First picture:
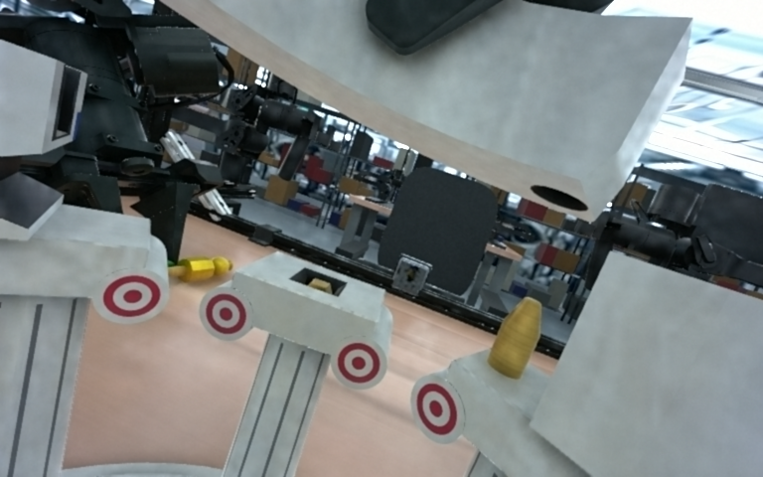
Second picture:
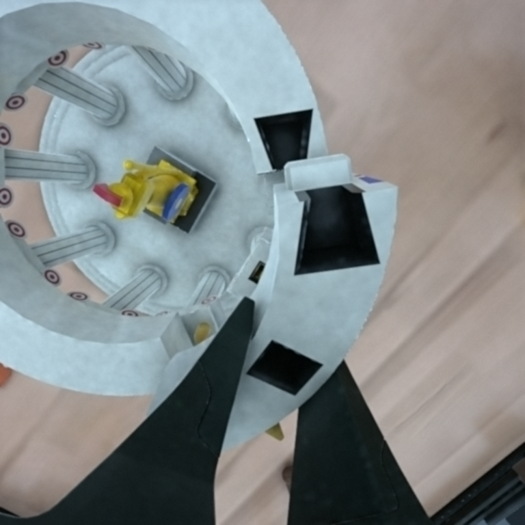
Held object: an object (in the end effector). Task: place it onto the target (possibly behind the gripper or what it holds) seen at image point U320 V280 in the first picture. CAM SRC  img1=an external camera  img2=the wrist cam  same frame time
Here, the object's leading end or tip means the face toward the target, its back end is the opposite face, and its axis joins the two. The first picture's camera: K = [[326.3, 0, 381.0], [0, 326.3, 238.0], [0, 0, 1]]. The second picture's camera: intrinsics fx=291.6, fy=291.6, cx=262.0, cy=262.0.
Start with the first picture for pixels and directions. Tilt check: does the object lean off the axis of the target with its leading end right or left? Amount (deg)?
9° left
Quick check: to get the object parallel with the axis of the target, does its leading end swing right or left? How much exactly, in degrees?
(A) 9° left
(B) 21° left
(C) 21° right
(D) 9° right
D
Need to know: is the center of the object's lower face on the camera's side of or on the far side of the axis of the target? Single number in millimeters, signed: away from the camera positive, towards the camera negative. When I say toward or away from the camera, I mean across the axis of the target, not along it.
-0.7
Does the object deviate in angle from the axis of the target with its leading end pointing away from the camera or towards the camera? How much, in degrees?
4° towards
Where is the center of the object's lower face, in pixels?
(367, 105)
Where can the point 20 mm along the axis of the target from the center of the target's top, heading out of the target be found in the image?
(345, 201)
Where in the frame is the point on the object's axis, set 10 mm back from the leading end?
(388, 63)
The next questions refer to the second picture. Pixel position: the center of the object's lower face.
(263, 302)
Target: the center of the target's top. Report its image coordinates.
(263, 275)
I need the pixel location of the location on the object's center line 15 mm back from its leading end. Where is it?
(263, 326)
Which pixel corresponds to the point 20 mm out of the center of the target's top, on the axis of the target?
(263, 288)
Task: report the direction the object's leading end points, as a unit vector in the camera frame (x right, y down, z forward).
[0.00, -0.42, 0.91]
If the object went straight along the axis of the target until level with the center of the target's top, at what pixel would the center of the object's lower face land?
(263, 271)
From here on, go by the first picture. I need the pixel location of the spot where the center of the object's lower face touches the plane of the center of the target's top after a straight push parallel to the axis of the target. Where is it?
(312, 279)
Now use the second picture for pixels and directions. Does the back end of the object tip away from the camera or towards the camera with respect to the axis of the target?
away
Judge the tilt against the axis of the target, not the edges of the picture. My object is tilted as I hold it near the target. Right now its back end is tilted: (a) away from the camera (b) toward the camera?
a
